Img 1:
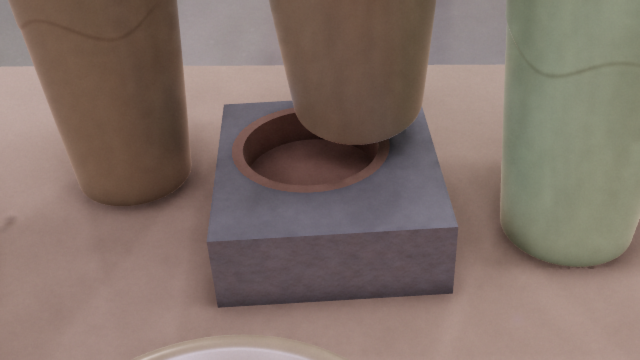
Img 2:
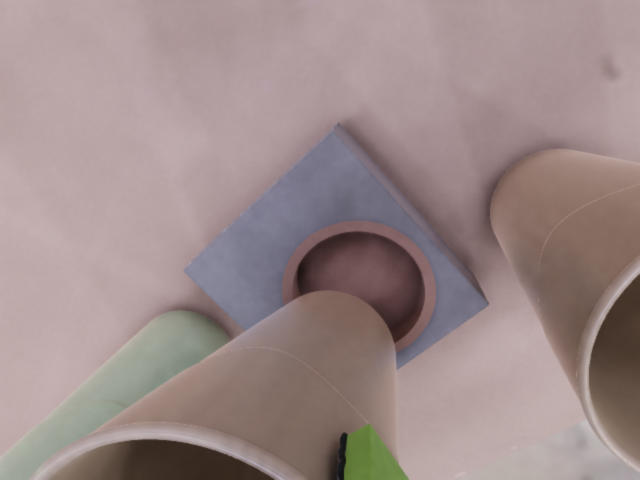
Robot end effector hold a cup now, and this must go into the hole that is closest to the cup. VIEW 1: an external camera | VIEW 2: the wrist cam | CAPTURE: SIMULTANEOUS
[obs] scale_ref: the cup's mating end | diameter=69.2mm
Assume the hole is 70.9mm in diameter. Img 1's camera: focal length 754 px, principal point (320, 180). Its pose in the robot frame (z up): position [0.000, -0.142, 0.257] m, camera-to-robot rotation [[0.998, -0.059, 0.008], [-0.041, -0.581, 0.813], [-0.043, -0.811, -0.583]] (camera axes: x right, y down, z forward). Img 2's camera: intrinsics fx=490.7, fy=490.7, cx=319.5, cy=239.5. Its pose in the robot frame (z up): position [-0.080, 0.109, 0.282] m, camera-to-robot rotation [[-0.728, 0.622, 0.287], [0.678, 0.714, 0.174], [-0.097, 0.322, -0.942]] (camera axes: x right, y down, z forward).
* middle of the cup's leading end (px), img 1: (357, 100)
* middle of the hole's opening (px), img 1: (310, 145)
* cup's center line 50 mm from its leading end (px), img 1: (354, 21)
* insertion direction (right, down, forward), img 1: [0.04, 0.81, 0.58]
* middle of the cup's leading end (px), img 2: (331, 352)
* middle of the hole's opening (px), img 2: (357, 294)
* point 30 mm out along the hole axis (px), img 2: (356, 321)
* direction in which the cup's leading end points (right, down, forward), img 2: [0.21, -0.14, 0.97]
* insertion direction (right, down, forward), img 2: [0.10, -0.32, 0.94]
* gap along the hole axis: 19.9 mm
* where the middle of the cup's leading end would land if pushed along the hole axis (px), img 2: (333, 333)
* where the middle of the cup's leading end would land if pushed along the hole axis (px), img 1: (358, 133)
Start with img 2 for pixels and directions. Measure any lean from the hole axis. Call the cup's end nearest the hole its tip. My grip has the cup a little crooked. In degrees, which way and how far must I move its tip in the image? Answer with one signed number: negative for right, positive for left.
8°
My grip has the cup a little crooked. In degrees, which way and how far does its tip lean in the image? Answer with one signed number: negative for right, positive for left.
-8°
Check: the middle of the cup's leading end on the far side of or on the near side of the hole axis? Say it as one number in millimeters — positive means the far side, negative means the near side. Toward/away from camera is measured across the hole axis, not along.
25.1
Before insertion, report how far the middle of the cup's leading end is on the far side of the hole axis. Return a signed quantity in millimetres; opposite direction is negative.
25.1
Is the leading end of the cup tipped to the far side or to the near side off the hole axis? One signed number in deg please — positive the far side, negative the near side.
10
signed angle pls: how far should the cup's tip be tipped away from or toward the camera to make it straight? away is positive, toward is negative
-10°
